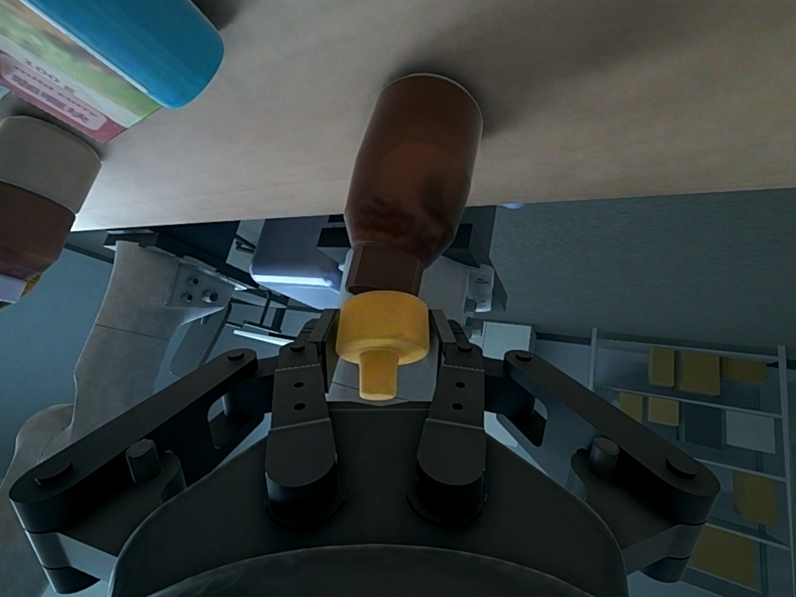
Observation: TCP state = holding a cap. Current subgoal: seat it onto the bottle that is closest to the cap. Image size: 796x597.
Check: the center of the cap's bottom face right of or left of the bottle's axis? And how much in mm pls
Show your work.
Leading end at (384, 309), bottle at (380, 296)
Gap along the axis ≈ 6.1 mm
Pushed straight on, it lands at (387, 297)
Its miss has a component of 7.0 px right
Scale that way ≈ 2.12 px/mm
Offset = 7.0 / 2.12 = 3.3 mm
So: 3.3 mm right
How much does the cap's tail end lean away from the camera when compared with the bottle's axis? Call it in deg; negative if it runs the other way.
-15
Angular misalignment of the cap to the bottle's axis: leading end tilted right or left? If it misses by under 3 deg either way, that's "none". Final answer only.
Left
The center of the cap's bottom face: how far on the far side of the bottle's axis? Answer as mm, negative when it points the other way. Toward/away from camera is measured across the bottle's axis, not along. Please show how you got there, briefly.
Leading end at (384, 309), bottle at (380, 296)
Gap along the axis ≈ 6.1 mm
Pushed straight on, it lands at (387, 297)
Its miss has a component of 1.4 px closer to the camera
Scale that way ≈ 0.48 px/mm
Offset = 1.4 / 0.48 = 2.9 mm
So: -2.9
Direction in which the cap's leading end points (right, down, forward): [-0.01, -0.89, 0.45]
